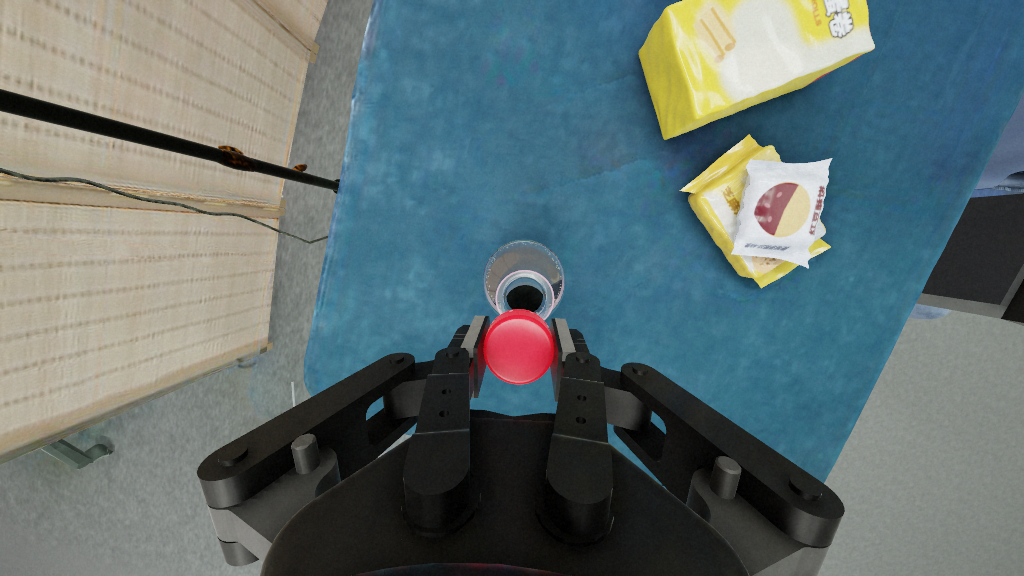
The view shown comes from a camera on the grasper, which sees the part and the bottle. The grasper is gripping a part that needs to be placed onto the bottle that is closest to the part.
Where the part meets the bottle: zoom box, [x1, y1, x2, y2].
[440, 210, 620, 390]
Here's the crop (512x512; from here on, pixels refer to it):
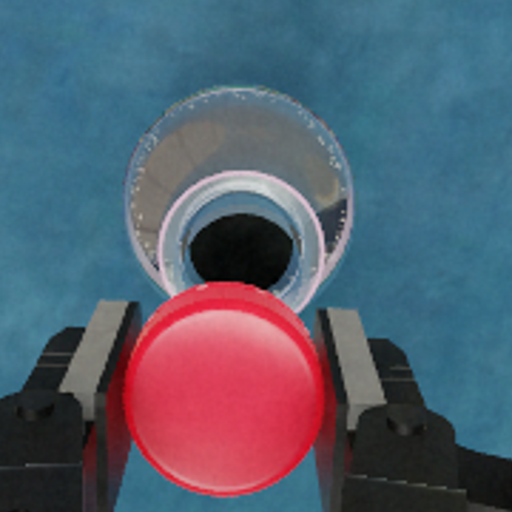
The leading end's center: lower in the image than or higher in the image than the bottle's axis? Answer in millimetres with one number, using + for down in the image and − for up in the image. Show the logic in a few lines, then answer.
Leading end at [224, 374], bottle at [242, 272]
Gap along the axis ≈ 18.2 mm
Pushed straight on, it lands at [225, 341]
Its miss has a component of 69.6 px down in the image
Scale that way ≈ 5.34 px/mm
Offset = 69.6 / 5.34 = 13.0 mm
Final answer: 13.0
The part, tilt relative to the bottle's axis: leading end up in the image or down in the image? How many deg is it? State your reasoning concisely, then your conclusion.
Leading end at [224, 374]
10 mm back along its center line: [224, 389]
If it were straight, that would be at [223, 395]
The difference has a component of 6.4 px up in the image
At about 6.25 px/mm, that's 6.4 / 6.25 = 1.0 mm
Its tail end leans asin(1.0 / 10) = 6° that way, so its leading end points down in the image
Final answer: down, 6°
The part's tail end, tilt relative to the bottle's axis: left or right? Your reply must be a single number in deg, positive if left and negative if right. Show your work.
Leading end at [224, 374]
10 mm back along its center line: [224, 389]
If it were straight, that would be at [223, 395]
The difference has a component of 0.2 px right
At about 6.54 px/mm, that's 0.2 / 6.54 = 0.0 mm
Its tail end leans asin(0.0 / 10) = 0° that way
Final answer: 0
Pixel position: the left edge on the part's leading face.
[131, 373]
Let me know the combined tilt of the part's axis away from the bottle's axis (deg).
6°
